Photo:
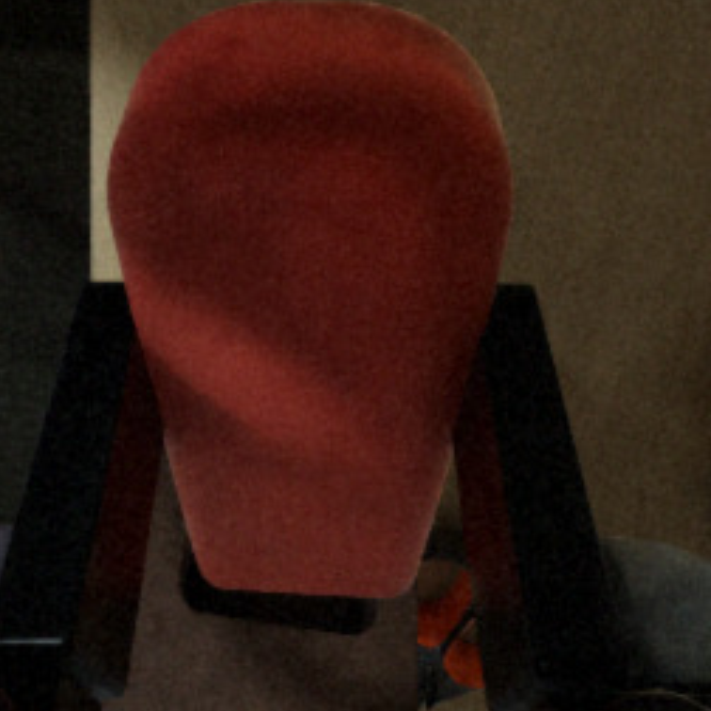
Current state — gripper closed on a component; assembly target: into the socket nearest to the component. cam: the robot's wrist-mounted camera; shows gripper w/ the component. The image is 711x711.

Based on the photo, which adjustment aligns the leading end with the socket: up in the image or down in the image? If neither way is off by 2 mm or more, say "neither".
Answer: up

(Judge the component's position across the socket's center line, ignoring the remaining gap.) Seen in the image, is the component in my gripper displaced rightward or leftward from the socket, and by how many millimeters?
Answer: Rightward, 2.7 mm

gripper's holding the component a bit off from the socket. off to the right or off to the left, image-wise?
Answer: to the right

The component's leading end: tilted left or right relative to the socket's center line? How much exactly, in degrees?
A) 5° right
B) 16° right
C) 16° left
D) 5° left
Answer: A

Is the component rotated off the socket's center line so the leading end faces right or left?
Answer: right

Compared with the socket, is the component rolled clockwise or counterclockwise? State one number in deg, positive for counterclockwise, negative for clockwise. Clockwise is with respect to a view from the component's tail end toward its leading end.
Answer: 4

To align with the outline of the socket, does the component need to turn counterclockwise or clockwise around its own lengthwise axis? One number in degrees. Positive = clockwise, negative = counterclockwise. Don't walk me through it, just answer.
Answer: 4

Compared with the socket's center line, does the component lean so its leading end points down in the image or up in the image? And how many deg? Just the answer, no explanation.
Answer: down, 6°

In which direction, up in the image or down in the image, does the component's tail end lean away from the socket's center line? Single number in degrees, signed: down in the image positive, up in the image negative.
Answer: -6
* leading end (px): [306, 537]
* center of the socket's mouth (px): [281, 562]
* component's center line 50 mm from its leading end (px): [307, 417]
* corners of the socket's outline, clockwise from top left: [194, 492], [381, 520], [378, 639], [171, 608]

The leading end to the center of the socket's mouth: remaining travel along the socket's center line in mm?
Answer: Unclear from nearly end-on: roughly 29 to 48 mm. A side view would settle it.
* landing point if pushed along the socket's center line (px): [292, 574]
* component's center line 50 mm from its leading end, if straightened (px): [339, 451]
